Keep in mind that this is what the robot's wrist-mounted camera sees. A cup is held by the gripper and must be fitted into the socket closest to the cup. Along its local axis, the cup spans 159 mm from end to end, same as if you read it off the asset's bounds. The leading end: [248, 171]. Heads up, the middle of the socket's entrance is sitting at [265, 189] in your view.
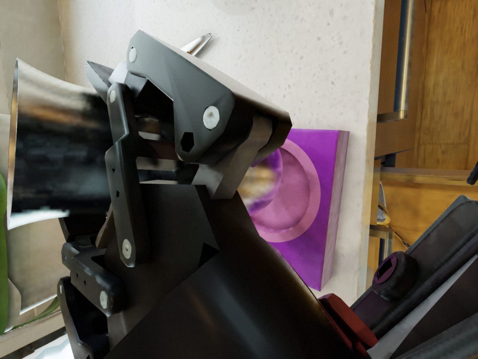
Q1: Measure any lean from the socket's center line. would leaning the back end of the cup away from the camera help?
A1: no
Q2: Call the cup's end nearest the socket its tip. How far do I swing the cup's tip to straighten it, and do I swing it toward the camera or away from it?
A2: 6°, away from the camera
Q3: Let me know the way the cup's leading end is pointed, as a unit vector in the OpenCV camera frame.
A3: [0.72, 0.04, 0.69]
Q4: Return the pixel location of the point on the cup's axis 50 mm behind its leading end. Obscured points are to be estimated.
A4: [202, 166]
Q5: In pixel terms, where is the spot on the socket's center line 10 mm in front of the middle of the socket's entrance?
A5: [260, 191]
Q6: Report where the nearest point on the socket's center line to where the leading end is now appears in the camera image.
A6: [252, 193]
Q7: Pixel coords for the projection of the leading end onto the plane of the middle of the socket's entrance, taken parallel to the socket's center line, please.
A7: [261, 169]
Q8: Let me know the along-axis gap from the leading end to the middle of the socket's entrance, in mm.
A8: 22 mm
